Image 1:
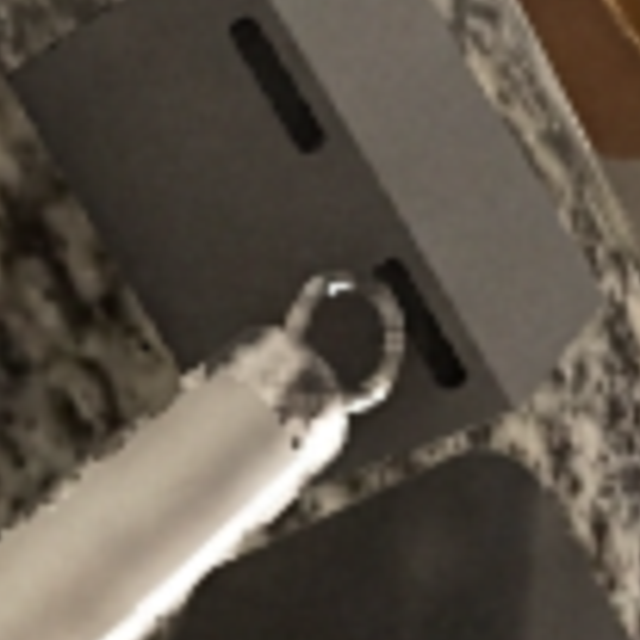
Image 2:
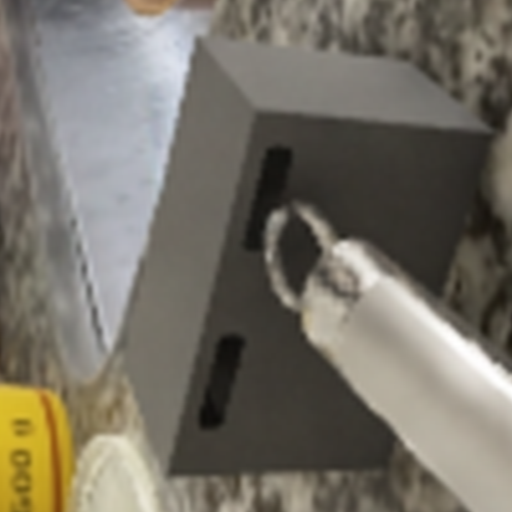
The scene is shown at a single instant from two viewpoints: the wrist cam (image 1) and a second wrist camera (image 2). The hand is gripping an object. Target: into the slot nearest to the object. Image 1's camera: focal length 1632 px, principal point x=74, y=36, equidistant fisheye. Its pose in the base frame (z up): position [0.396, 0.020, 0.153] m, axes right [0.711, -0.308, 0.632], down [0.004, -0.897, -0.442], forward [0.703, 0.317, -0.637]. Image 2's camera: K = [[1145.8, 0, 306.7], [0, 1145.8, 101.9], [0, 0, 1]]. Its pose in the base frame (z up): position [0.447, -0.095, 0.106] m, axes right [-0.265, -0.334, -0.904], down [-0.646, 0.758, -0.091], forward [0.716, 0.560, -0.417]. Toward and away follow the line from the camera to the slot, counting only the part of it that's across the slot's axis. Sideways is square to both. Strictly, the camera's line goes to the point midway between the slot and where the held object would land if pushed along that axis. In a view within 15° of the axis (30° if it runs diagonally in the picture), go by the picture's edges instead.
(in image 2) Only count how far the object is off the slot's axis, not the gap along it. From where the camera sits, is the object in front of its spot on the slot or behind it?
behind
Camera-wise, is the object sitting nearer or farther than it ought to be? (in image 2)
farther
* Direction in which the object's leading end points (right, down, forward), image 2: [-0.49, -0.35, 0.80]
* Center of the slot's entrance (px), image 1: x=420, y=324
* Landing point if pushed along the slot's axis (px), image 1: x=392, y=296
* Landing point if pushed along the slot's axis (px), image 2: x=269, y=226
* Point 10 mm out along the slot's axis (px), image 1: x=389, y=354
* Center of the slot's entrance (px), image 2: x=267, y=199
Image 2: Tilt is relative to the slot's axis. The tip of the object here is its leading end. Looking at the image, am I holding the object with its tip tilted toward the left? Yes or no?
Yes
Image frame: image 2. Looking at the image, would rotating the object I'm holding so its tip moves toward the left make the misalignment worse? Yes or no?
Yes
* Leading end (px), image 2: x=269, y=226
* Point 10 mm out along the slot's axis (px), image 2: x=286, y=225
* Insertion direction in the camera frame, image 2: [-0.36, -0.38, 0.85]
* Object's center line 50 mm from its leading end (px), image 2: x=423, y=371
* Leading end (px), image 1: x=391, y=297
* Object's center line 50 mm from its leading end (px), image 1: x=178, y=492
